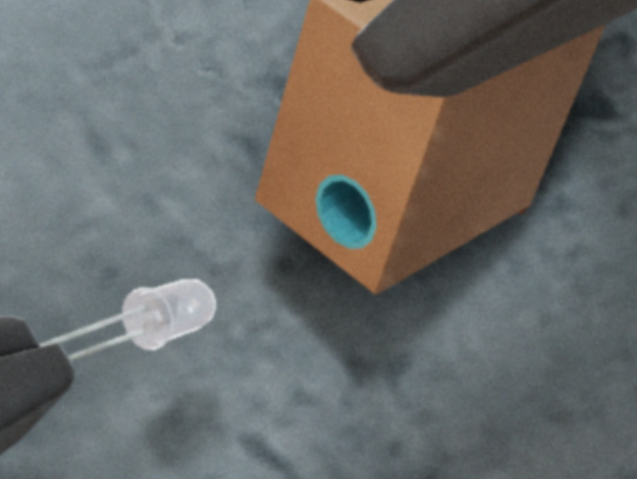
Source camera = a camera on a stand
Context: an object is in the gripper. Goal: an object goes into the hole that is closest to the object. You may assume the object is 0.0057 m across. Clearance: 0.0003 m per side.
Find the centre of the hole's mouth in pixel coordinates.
(345, 212)
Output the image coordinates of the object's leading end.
(206, 299)
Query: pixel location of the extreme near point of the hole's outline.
(366, 201)
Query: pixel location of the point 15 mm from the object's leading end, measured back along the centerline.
(92, 336)
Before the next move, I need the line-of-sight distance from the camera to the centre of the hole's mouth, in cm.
14.7 cm
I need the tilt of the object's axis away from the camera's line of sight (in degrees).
45°
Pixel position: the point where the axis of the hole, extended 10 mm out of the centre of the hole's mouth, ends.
(275, 247)
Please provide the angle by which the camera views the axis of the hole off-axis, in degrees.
46°
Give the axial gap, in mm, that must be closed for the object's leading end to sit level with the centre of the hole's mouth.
12 mm
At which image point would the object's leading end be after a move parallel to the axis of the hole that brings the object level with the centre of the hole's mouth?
(292, 253)
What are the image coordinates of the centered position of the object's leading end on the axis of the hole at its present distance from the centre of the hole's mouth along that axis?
(258, 256)
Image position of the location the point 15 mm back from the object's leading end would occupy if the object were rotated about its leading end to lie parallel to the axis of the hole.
(88, 361)
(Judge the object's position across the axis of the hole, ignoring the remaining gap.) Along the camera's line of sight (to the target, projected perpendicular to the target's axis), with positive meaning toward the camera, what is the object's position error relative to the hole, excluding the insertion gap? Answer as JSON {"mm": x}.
{"mm": -10}
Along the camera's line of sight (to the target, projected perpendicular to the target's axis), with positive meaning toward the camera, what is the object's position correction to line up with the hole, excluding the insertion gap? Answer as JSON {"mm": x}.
{"mm": 10}
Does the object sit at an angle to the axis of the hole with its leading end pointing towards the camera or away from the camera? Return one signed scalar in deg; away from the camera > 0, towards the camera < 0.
8
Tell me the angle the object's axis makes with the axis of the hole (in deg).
10°
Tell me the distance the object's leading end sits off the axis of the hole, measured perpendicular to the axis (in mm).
10 mm
